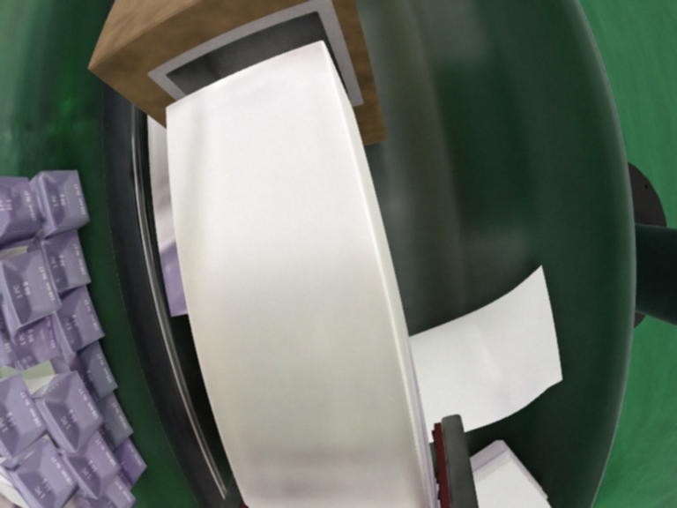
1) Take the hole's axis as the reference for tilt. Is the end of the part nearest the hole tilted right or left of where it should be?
left
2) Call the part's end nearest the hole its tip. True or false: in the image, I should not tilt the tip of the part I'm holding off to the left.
True
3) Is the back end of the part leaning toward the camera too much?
No
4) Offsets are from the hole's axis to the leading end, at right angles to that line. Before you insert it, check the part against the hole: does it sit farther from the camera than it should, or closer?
Closer
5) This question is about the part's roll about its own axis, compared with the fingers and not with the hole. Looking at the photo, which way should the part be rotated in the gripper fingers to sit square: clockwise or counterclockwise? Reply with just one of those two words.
counterclockwise
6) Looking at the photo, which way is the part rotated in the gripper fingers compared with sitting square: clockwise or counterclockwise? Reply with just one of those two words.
clockwise
